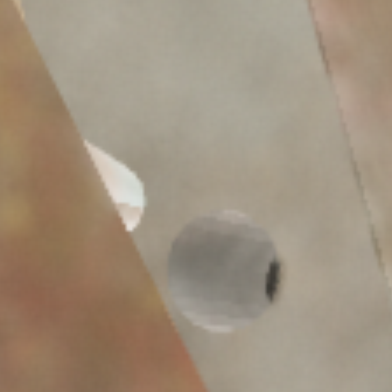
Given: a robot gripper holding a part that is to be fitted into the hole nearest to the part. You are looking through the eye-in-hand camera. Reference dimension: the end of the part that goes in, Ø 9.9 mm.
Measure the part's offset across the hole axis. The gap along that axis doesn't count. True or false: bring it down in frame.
True
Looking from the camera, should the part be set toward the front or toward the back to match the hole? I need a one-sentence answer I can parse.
It should be set toward the back.
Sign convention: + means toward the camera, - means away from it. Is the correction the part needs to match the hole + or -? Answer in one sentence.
The correction is -.
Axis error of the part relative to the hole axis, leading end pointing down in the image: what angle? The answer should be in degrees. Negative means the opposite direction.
1
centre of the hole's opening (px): (222, 270)
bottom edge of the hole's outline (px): (211, 331)
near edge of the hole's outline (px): (279, 281)
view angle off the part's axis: 23°
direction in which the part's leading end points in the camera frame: [0.48, 0.15, 0.86]
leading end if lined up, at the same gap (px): (80, 248)
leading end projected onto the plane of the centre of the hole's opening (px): (247, 230)
